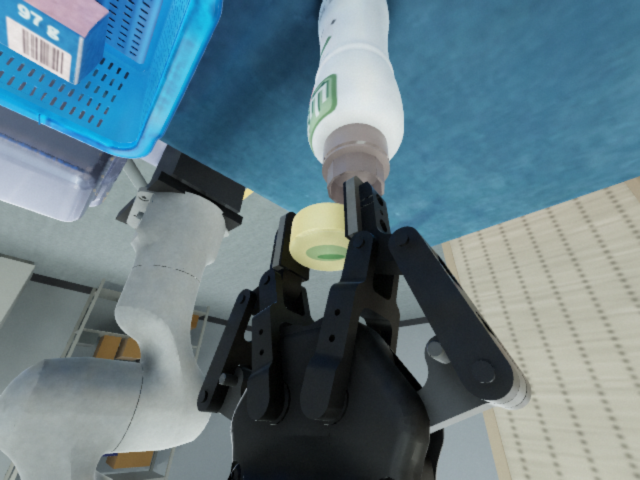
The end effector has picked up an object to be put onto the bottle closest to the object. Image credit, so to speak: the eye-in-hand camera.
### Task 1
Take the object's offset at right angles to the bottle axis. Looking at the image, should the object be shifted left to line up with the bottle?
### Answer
No

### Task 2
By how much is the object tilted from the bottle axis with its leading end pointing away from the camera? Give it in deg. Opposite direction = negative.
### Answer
5

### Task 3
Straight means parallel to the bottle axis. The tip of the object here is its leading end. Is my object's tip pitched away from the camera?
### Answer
Yes.
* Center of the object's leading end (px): (328, 226)
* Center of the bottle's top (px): (355, 190)
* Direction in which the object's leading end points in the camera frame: [0.04, -0.81, 0.58]
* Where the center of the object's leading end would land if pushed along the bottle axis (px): (330, 189)
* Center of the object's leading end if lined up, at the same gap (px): (356, 227)
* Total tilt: 5 degrees
